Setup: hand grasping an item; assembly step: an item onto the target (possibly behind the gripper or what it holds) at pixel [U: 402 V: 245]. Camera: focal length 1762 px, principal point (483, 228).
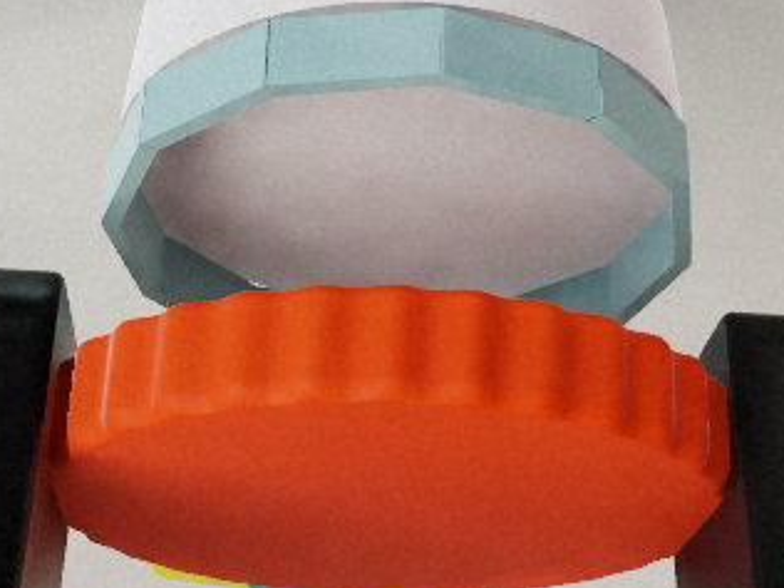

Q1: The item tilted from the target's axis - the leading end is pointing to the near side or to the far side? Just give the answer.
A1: Near side

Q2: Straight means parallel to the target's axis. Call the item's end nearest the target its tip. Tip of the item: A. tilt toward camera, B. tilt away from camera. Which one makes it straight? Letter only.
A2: B

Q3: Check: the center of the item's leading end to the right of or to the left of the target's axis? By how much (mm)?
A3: Left, 1 mm

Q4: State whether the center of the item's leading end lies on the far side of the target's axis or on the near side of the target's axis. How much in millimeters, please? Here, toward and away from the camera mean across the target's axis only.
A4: Far side, 5 mm

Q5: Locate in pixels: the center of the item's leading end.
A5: (391, 416)

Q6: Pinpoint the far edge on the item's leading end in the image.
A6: (389, 513)

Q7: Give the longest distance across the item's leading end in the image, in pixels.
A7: 686 px

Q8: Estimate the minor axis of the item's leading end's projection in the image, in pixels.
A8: 233 px

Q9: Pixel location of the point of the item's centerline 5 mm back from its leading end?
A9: (389, 479)

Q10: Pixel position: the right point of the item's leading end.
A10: (727, 424)

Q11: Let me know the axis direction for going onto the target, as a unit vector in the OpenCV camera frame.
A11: [-0.01, -0.86, 0.50]

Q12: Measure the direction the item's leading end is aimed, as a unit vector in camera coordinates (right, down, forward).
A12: [0.01, -0.90, 0.43]

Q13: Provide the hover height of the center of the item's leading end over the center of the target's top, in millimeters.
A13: 12 mm

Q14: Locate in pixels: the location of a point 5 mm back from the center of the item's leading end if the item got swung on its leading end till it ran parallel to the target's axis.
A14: (389, 477)

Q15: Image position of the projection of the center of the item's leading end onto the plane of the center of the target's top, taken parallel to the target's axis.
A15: (394, 277)
